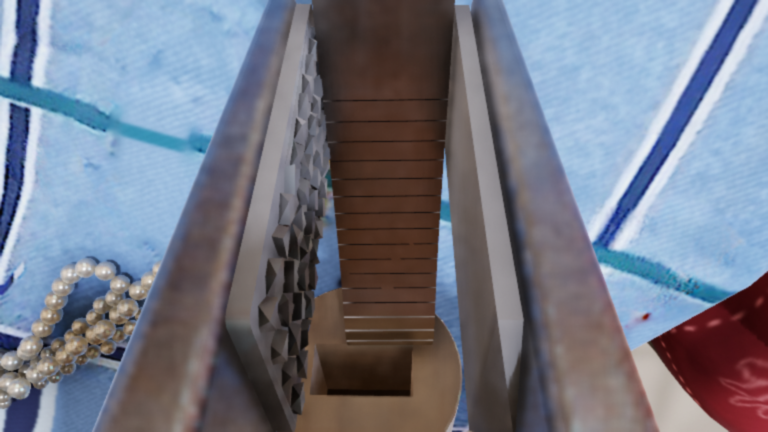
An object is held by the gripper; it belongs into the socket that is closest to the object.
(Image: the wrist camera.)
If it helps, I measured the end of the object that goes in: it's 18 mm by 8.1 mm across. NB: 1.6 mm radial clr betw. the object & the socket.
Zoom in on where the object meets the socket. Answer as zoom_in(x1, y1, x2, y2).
zoom_in(180, 0, 570, 390)
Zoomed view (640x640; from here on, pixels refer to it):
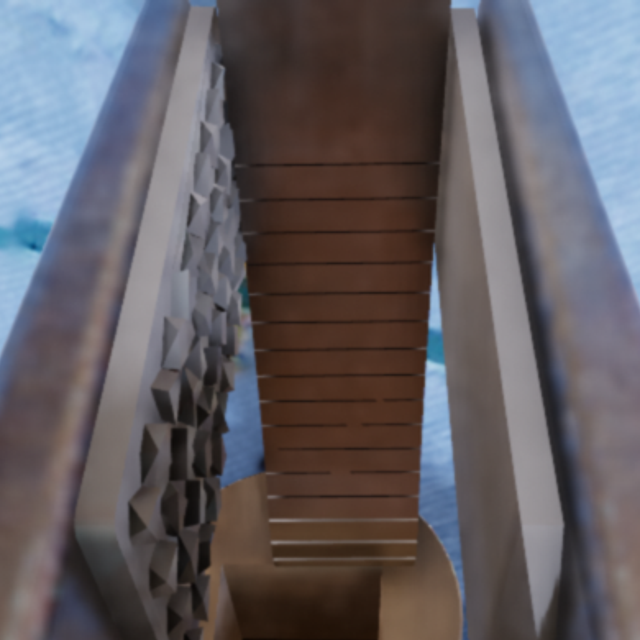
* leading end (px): (344, 558)
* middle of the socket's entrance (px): (299, 605)
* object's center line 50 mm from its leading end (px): (338, 230)

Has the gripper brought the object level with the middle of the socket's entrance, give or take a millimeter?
yes
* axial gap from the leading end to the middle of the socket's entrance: 0.1 mm
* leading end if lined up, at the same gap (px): (299, 605)
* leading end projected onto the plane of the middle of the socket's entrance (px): (344, 558)

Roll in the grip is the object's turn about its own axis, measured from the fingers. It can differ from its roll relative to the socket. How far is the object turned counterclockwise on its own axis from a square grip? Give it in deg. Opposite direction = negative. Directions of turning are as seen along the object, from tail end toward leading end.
1

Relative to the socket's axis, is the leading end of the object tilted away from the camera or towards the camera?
towards

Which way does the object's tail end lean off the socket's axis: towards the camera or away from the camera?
away

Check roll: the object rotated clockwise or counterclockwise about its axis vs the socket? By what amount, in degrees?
counterclockwise, 1 degree

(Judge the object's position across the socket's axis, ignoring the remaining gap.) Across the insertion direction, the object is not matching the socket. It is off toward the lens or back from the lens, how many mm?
Back from the lens, 6.0 mm.

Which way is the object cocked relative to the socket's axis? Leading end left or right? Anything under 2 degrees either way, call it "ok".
ok
